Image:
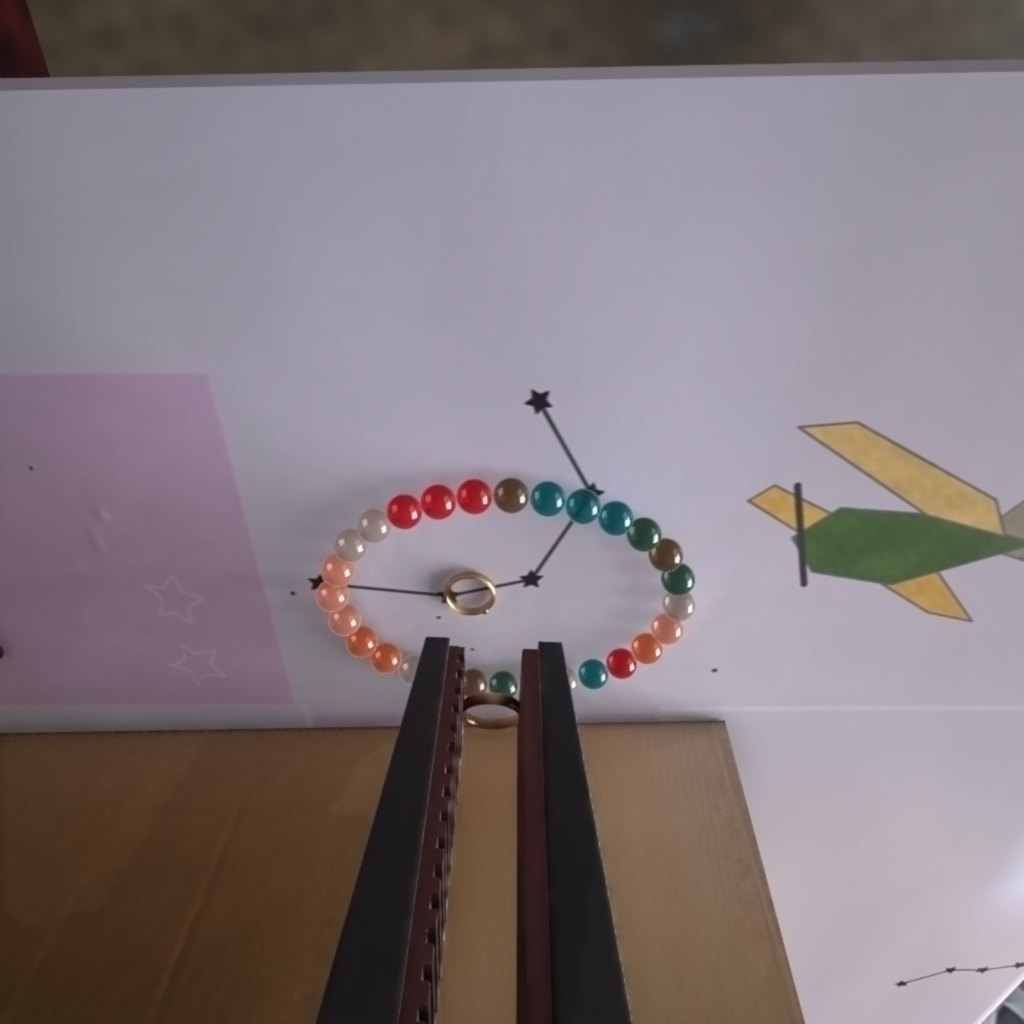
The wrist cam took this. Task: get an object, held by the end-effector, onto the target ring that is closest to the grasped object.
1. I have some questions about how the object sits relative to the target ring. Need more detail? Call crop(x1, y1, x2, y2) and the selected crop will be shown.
crop(410, 580, 630, 800)
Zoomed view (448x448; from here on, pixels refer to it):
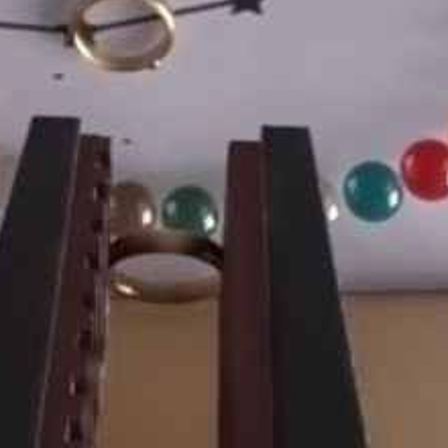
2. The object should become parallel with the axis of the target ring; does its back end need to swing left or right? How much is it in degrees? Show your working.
Leading end at (162, 256)
10 mm back along its center line: (157, 358)
If it were straight, that would be at (159, 342)
The difference has a component of 0.8 px left
At about 10.89 px/mm, that's 0.8 / 10.89 = 0.1 mm
Its back end leans asin(0.1 / 10) = 1° that way, so its leading end points right
Answer: 1° right
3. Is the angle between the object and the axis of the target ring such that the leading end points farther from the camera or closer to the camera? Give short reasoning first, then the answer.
If it were straight, the object would be seen about 49° from end-on
It's seen about 65° from end-on
Its back end leans 65 - 49 = 16° farther from the camera, so its leading end points closer to the camera
Answer: Closer
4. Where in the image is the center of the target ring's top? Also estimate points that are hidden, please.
(124, 36)
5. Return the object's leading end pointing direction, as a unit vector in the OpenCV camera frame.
[0.02, -0.75, 0.66]
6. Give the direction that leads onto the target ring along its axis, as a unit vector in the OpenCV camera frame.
[0.00, -0.54, 0.84]
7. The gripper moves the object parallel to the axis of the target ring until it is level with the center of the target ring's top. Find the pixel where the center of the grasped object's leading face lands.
(169, 38)
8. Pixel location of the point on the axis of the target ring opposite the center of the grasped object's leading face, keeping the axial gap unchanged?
(107, 254)
